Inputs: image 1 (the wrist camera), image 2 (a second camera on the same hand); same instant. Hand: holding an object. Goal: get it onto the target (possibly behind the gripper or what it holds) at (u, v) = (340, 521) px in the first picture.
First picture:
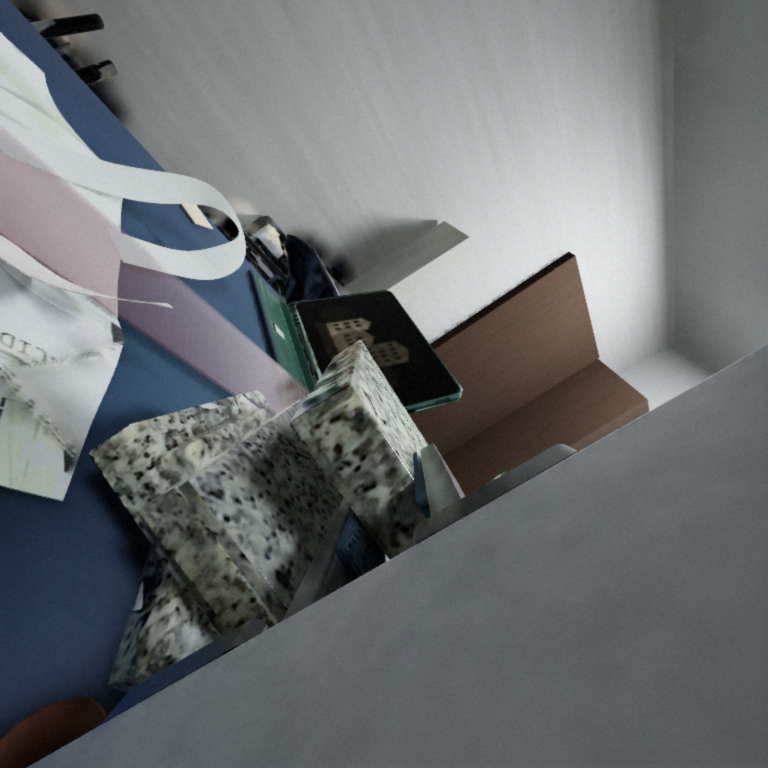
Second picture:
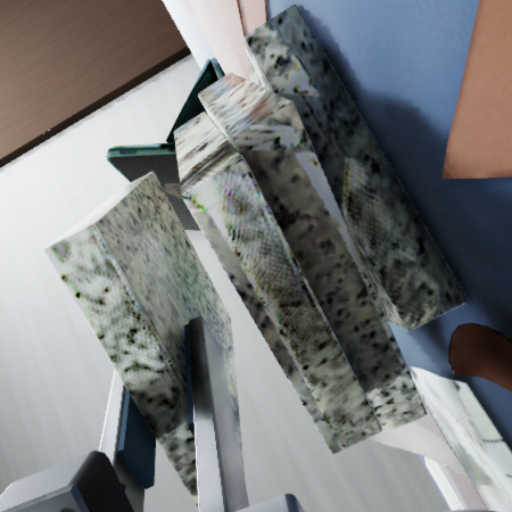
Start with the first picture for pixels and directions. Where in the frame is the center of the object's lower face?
x=384, y=473

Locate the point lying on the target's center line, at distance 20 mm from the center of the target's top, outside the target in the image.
x=375, y=499

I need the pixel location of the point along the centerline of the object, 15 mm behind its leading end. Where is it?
x=410, y=457

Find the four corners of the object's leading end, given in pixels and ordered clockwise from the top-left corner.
x=330, y=353, x=423, y=493, x=484, y=696, x=287, y=423

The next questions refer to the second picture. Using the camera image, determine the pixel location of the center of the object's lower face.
x=188, y=291

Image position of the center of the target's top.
x=236, y=260

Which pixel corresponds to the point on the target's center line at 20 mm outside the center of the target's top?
x=198, y=280

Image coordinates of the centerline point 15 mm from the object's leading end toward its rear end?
x=162, y=303

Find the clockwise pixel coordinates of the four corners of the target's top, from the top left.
x=172, y=131, x=262, y=291, x=333, y=457, x=176, y=189

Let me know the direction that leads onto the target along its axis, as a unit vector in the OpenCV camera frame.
[0.87, -0.47, -0.13]

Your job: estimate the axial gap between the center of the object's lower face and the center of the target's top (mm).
28.7

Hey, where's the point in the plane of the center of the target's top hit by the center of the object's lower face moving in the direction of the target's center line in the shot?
x=240, y=264

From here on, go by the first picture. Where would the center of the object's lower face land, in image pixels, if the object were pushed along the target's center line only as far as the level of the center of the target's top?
x=336, y=503

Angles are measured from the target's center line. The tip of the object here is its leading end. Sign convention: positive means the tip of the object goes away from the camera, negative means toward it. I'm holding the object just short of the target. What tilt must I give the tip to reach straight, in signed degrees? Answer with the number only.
4

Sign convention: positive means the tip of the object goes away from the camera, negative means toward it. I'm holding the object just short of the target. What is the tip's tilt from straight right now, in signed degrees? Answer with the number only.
-4

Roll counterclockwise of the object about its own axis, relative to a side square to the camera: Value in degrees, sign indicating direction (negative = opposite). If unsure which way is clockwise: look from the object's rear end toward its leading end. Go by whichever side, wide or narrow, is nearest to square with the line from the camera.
23

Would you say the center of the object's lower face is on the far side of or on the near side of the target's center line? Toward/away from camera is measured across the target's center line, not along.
Far side

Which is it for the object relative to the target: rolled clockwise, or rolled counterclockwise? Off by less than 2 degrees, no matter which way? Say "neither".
Counterclockwise

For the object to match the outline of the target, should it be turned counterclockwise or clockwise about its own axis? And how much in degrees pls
6 degrees clockwise

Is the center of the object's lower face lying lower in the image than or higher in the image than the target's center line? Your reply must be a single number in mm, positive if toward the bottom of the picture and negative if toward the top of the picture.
-8.3

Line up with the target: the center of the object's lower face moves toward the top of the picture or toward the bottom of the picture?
Down

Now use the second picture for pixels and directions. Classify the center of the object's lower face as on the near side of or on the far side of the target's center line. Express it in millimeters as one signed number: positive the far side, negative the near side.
9.5
